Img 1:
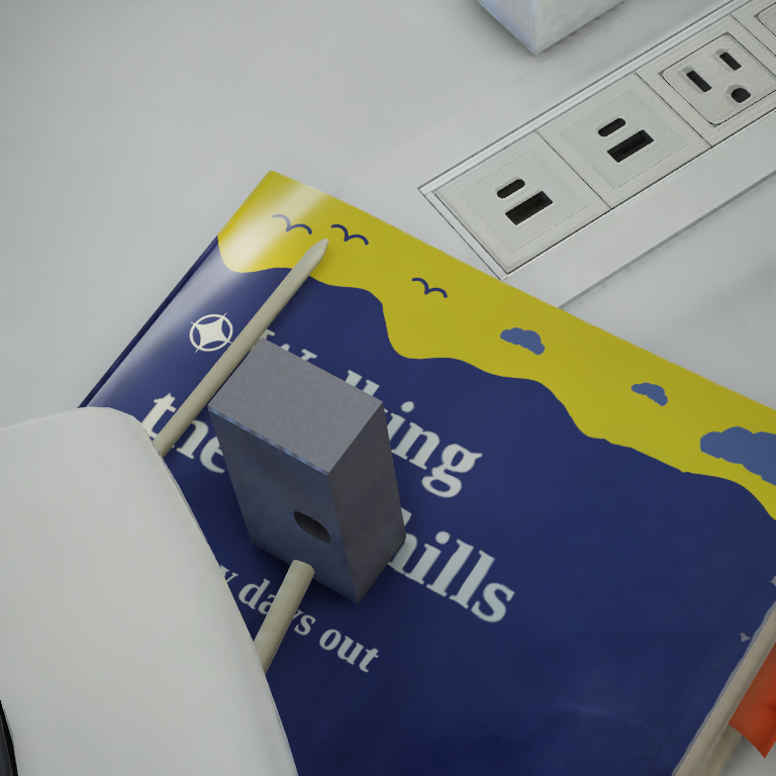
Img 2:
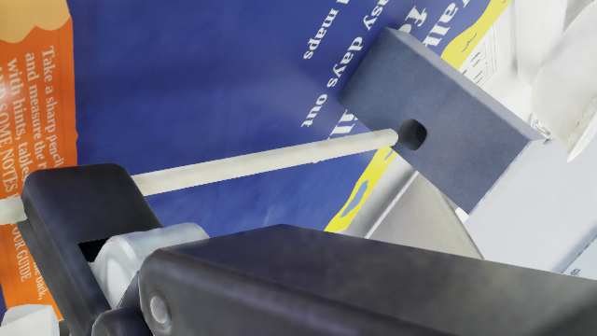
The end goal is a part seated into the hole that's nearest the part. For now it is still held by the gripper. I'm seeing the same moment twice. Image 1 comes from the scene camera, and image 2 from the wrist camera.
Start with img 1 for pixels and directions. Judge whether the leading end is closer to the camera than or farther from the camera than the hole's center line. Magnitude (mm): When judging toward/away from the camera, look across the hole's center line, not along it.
Farther, 1.5 mm
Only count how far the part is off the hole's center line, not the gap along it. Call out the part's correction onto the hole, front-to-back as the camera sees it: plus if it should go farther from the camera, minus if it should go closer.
-1.5 mm
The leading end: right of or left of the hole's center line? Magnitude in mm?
Right, 3.8 mm
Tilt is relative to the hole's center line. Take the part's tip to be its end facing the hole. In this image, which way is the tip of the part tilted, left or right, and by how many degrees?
Left, 10 degrees
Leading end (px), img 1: [304, 565]
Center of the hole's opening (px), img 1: [312, 527]
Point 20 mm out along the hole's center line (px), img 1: [261, 595]
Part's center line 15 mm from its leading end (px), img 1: [276, 623]
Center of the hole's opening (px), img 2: [411, 134]
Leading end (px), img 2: [391, 137]
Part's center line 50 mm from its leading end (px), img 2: [292, 155]
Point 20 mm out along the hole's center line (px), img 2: [387, 136]
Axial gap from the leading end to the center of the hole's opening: 7.9 mm
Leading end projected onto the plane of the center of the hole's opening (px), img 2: [401, 136]
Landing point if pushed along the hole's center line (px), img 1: [324, 539]
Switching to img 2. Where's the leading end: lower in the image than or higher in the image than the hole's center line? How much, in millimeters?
Lower, 0.3 mm
